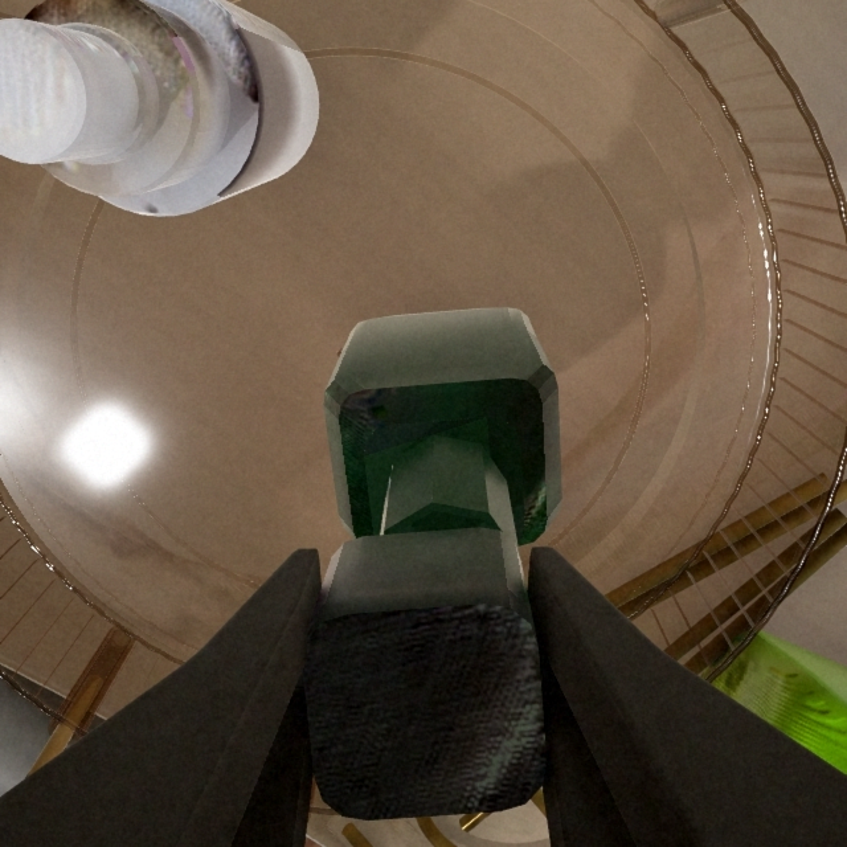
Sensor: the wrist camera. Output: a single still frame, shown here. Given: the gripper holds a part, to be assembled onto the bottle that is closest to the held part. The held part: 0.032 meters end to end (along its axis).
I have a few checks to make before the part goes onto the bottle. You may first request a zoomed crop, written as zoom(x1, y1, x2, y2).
zoom(190, 347, 690, 847)
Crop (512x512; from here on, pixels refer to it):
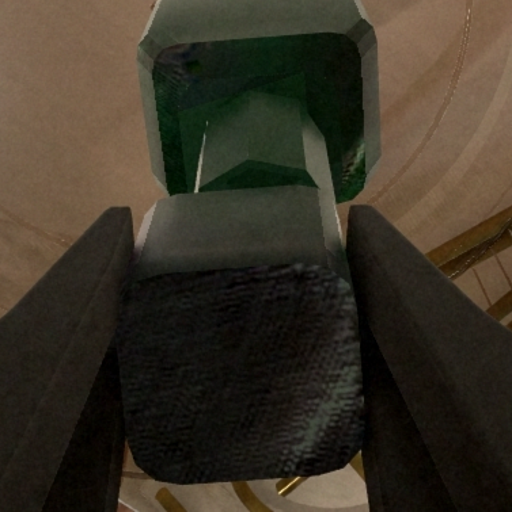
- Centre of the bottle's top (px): (262, 226)
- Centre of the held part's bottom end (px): (244, 280)
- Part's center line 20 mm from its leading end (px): (242, 333)
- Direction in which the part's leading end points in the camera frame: [0.02, -0.11, 0.99]
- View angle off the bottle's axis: 30°
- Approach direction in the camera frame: [0.02, -0.35, 0.94]
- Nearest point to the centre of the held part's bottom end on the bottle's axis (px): (262, 248)
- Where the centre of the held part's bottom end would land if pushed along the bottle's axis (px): (245, 257)
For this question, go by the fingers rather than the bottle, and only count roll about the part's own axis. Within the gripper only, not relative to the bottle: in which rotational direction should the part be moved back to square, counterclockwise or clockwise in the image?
Clockwise
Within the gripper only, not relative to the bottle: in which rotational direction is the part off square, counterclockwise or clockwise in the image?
Counterclockwise
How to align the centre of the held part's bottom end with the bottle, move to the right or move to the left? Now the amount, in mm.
3 mm right
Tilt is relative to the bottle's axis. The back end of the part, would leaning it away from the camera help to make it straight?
Yes
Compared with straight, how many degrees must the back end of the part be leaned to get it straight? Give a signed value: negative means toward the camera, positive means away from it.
+14°
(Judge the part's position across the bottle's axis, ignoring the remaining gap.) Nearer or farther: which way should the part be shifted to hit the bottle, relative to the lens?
Nearer
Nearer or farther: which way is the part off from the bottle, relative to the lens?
Farther
